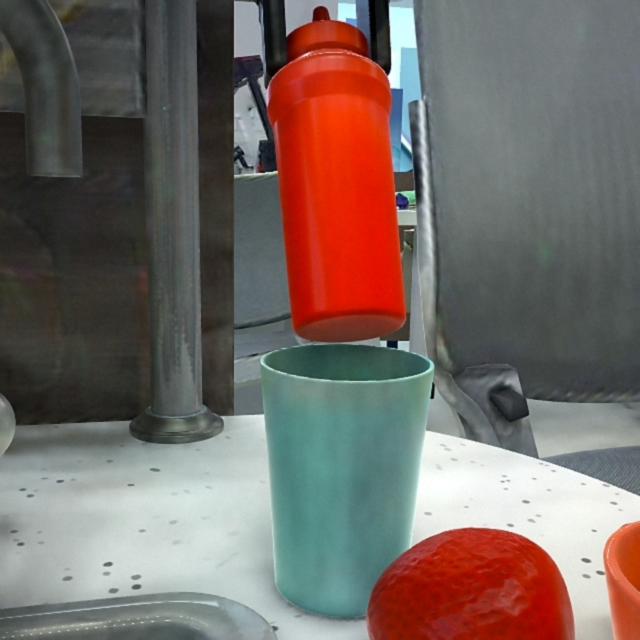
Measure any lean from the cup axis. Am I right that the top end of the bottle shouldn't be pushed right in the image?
No
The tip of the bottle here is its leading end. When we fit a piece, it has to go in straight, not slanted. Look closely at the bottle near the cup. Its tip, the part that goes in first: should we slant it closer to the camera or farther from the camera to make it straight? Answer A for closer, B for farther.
B
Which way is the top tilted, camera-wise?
Away from the camera.
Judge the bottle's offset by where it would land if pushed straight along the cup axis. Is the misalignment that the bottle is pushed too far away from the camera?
No
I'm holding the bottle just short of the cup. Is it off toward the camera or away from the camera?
It's off toward the camera.
